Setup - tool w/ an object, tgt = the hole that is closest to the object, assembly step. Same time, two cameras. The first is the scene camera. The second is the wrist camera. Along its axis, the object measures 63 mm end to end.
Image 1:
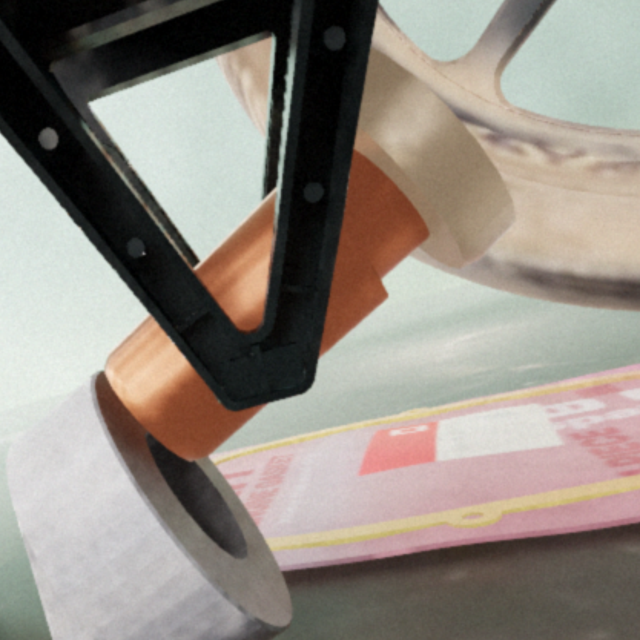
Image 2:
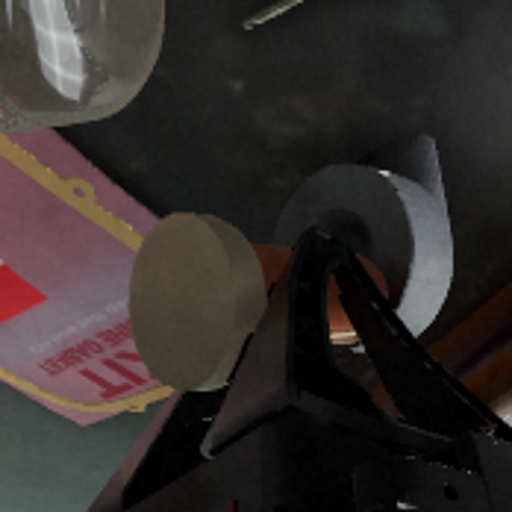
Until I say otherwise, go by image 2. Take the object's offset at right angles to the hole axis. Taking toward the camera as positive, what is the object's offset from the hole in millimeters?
13 mm
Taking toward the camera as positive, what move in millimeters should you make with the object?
-13 mm
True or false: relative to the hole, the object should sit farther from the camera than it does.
True
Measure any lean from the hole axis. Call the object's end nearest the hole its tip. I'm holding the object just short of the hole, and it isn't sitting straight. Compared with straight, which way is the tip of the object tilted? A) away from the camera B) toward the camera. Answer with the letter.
A
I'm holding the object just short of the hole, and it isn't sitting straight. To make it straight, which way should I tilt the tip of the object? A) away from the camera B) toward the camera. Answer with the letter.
B
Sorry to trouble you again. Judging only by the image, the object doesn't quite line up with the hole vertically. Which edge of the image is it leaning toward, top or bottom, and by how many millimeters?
Bottom, 12 mm
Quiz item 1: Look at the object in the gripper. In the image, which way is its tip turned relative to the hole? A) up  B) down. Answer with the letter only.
A
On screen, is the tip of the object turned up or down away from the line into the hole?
up
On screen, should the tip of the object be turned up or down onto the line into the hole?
down
